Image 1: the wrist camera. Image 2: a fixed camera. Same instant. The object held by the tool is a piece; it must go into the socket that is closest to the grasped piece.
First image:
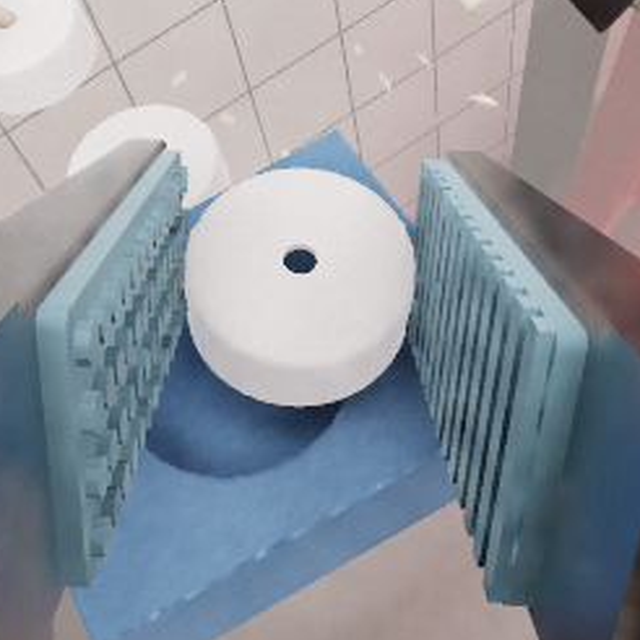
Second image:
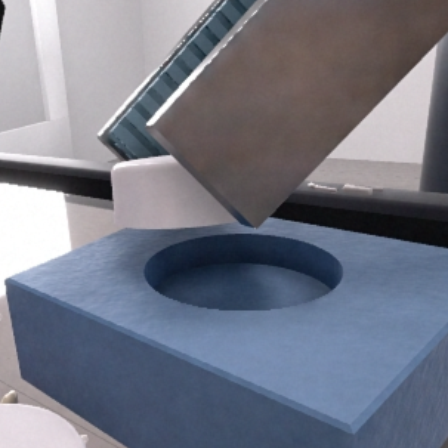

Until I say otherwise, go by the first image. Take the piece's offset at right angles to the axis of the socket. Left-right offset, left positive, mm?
-11 mm

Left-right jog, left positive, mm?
11 mm

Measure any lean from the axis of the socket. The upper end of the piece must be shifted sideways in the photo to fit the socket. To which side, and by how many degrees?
Left, 9°

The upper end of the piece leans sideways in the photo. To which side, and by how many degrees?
Right, 9°

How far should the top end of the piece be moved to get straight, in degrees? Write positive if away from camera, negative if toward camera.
+5°

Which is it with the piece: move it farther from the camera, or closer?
Move it closer to the camera, 1 mm.

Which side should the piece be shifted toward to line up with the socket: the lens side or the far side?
the lens side
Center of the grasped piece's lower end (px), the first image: (297, 304)
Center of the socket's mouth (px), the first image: (233, 364)
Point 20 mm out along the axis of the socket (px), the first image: (199, 291)
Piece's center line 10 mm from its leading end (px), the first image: (299, 265)
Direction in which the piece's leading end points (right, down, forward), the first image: [0.00, 0.38, 0.93]
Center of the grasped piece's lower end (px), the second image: (191, 214)
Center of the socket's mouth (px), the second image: (238, 266)
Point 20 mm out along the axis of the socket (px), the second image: (238, 159)
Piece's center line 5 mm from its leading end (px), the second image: (189, 189)
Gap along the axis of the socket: 8 mm
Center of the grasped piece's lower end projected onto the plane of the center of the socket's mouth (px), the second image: (192, 251)
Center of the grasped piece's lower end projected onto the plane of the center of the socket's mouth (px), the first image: (305, 332)
